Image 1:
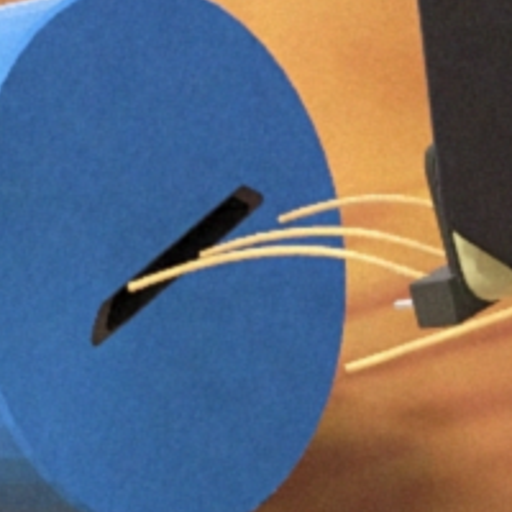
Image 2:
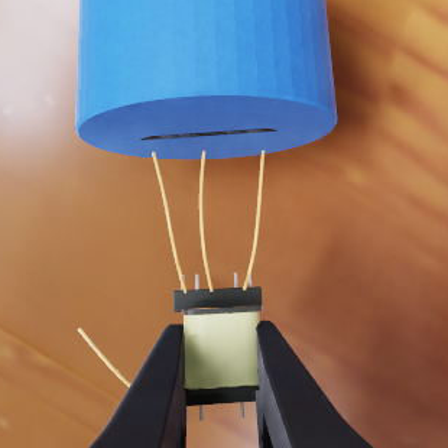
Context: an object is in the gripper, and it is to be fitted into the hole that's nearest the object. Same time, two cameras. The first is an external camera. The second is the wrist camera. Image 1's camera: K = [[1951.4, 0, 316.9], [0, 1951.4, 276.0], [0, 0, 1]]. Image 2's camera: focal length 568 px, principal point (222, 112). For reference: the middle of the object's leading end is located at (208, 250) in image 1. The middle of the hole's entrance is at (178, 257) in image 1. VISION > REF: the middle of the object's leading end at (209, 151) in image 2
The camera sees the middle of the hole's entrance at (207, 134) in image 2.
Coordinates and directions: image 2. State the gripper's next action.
Roll the object 13° anticlockwise, as seen from its tail end. Then guide it straight in.
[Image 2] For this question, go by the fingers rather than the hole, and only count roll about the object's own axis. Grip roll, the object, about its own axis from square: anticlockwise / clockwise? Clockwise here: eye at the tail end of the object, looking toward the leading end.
Clockwise
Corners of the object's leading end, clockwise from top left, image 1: (129, 280), (277, 214), (279, 224), (132, 290)
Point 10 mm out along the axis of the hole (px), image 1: (262, 248)
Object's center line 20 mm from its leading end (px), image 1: (385, 225)
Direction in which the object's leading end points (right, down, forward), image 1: [-0.78, 0.10, 0.62]
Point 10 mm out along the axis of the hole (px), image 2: (209, 183)
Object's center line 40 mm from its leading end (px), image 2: (217, 370)
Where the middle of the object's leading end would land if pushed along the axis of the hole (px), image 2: (208, 133)
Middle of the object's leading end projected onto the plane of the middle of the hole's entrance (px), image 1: (178, 254)
